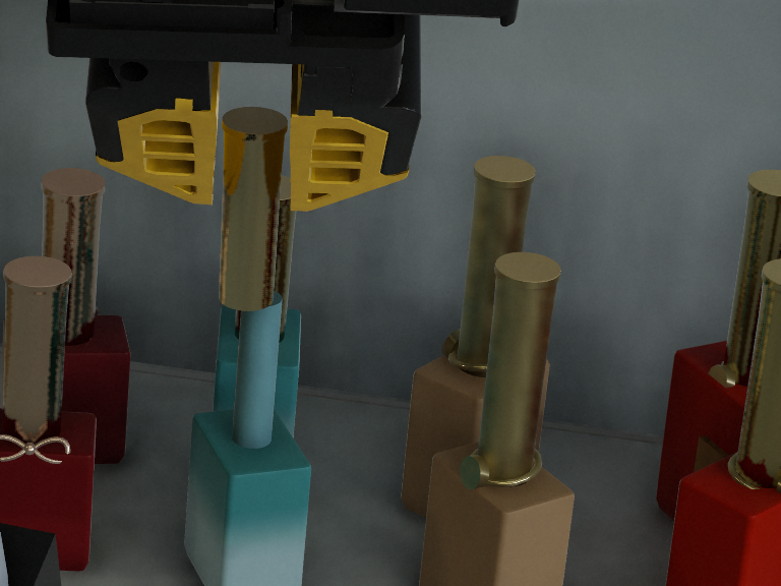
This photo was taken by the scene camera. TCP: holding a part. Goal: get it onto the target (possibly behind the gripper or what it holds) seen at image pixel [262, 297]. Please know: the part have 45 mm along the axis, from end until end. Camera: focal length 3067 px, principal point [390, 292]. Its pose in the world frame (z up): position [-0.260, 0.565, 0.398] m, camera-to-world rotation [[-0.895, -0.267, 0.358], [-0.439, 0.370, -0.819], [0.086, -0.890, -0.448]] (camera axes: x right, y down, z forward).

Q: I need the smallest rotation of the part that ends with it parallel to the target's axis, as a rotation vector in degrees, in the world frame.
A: [1, -1, 0]

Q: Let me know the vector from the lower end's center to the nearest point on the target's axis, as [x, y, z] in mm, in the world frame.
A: [-1.2, -5.9, 0.0]

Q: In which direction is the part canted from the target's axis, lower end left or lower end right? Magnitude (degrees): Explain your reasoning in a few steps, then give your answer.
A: Lower end at [246, 298]
30 mm back along its center line: [252, 180]
If it were straight, that would be at [254, 179]
The difference has a component of 2.7 px left
At about 4.45 px/mm, that's 2.7 / 4.45 = 0.6 mm
Its rear end leans asin(0.6 / 30) = 1° that way, so its lower end points right
Answer: right, 1 degree

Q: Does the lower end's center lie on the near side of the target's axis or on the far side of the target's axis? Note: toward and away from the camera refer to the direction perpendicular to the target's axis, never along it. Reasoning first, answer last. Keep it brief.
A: Lower end at [246, 298], target at [262, 297]
Gap along the axis ≈ 1.8 mm
Pushed straight on, it lands at [245, 305]
Its miss has a component of 9.4 px to the near side
Scale that way ≈ 1.97 px/mm
Offset = 9.4 / 1.97 = 4.8 mm
Answer: near side

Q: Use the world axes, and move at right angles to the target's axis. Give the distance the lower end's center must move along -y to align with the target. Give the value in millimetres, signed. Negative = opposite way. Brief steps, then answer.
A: Move right ≈ 3.7 mm, along [-0.90, -0.45, 0.00]
Move to the far side ≈ 4.8 mm, along [0.45, -0.90, 0.00]
y: 3.7 × -0.45 + 4.8 × -0.9 = -6.0 mm
Answer: 6.0

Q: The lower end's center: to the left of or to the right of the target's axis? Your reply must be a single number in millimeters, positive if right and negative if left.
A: -3.7

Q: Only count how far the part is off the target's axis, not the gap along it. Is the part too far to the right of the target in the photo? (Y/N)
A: N

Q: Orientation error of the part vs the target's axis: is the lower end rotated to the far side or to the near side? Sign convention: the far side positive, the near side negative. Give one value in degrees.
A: 0

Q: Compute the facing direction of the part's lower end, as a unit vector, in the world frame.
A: [-0.01, -0.02, -1.00]
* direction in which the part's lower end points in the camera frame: [-0.07, 0.89, 0.46]
